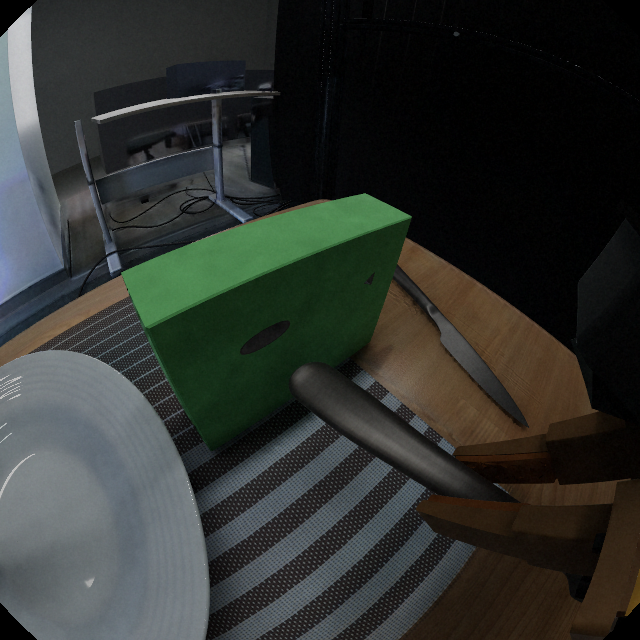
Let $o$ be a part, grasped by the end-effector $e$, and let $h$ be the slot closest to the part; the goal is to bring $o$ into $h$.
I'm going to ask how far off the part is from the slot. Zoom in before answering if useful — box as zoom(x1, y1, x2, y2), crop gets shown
zoom(240, 240, 560, 560)
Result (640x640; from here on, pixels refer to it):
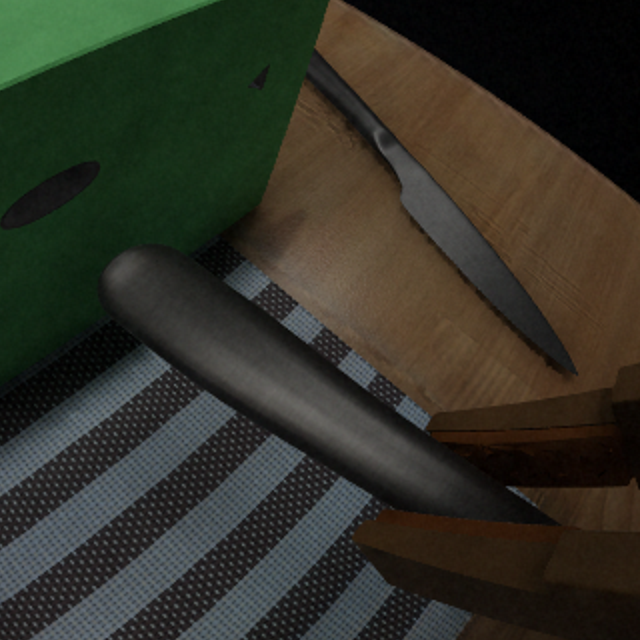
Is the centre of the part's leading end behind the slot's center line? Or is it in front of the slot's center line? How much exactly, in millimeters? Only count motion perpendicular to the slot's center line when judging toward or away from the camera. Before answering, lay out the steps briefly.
Leading end at [115, 258], slot at [52, 194]
Gap along the axis ≈ 16.8 mm
Pushed straight in, it lands at [63, 205]
Its miss has a component of 15.4 px away from the viewer
Scale that way ≈ 2.63 px/mm
Offset = 15.4 / 2.63 = 5.9 mm
Answer: Behind, 5.9 mm
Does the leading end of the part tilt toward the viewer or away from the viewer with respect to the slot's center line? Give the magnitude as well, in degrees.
Away, 5°
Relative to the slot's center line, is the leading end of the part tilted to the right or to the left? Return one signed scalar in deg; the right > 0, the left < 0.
-6
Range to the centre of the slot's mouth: 11.7 cm
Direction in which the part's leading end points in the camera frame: [-0.72, -0.46, 0.52]
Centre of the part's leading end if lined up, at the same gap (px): [105, 250]
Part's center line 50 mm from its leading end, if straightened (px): [310, 444]
